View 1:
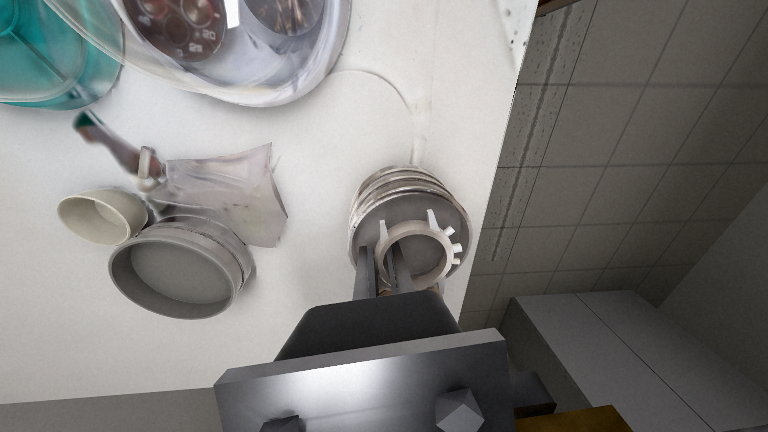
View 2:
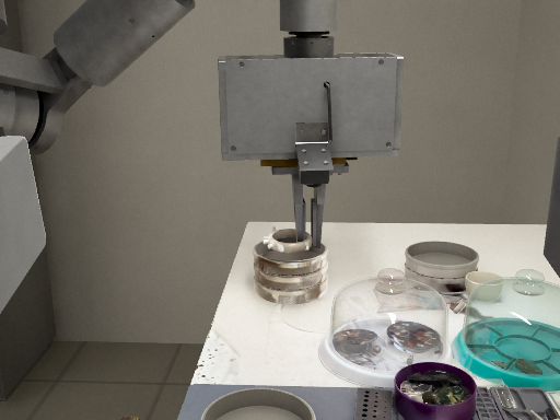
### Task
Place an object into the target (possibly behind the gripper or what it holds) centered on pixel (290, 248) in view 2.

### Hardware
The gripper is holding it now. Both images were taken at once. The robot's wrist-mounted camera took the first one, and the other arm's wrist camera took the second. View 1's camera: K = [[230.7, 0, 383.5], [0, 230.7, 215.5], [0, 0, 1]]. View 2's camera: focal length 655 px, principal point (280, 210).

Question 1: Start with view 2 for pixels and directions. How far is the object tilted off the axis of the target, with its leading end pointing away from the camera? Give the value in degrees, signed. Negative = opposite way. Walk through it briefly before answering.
If it were straight, the object would be seen about 70° from end-on
It's seen about 67° from end-on
Its tail end leans 70 - 67 = 3° nearer to the camera, so its leading end points further from the camera
So: 3

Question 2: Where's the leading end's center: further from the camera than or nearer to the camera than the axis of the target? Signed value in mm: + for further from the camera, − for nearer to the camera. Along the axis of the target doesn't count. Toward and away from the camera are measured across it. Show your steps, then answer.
View 2: leading end at (290, 245), target at (290, 248)
View 1: leading end at (412, 251), target at (410, 247)
Let g be the gap along the axis, d the offset away from view 2's camera, and s the offset to the right in view 2
s ≈ -0.1 mm
In view 2 it looks 2.9 mm out along the axis: 0.94 g + 0.34 d = 2.9
In view 1 it looks 2.2 mm out along the axis: 0.63 g + 0.76 d - 0.19 s = 2.2
Solving: g = 2.9 mm, d = 0.4 mm
So: 0.4

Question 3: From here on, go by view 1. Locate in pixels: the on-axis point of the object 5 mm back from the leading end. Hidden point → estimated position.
(413, 257)

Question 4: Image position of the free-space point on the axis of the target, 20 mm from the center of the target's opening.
(418, 273)

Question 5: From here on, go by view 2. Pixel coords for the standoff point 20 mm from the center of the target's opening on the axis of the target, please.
(290, 227)

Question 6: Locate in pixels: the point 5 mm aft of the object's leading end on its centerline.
(290, 240)

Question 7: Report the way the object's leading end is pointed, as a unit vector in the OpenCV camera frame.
[0.00, 0.94, 0.34]

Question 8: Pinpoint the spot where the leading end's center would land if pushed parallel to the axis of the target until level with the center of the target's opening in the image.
(290, 248)

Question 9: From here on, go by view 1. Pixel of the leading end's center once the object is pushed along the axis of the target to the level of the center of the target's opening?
(411, 248)
